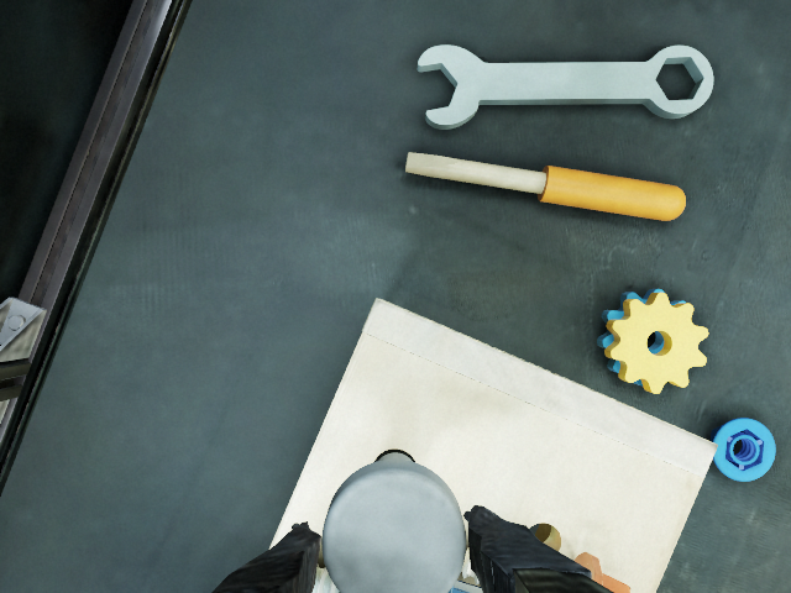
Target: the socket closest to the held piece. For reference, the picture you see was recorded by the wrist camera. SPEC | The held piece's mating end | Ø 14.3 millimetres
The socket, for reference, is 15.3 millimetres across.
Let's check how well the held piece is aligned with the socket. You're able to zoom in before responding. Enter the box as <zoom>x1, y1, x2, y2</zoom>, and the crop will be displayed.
<zoom>300, 440, 450, 590</zoom>
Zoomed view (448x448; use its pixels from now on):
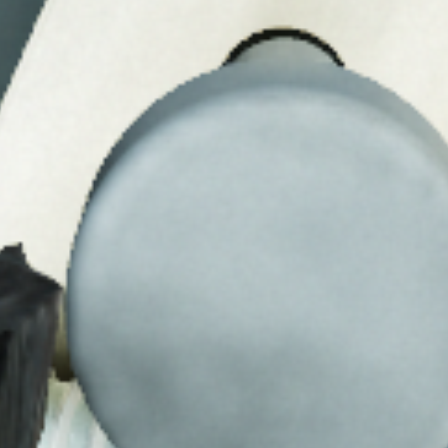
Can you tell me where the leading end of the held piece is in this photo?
[283, 102]
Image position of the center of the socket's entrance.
[282, 95]
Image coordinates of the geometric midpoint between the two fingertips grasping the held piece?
[280, 264]
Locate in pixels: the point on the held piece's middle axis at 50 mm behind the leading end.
[281, 287]
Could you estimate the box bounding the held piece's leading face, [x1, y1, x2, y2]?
[218, 37, 349, 168]
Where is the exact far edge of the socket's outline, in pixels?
[284, 164]
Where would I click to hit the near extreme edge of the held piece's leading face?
[282, 36]
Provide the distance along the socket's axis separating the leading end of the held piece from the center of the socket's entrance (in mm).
8 mm
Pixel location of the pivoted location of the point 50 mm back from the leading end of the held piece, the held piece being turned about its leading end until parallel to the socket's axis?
[288, 310]
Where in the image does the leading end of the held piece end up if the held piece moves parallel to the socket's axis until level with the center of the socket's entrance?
[283, 80]
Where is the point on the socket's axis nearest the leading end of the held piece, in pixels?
[283, 118]
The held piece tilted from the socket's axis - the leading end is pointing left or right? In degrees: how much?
Right, 1 degree
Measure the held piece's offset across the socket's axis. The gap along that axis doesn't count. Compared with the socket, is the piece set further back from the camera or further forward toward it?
Further forward
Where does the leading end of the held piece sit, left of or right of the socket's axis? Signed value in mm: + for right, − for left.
0
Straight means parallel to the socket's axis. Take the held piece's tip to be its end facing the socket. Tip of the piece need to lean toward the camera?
Yes
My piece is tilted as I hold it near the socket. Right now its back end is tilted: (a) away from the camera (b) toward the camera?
b
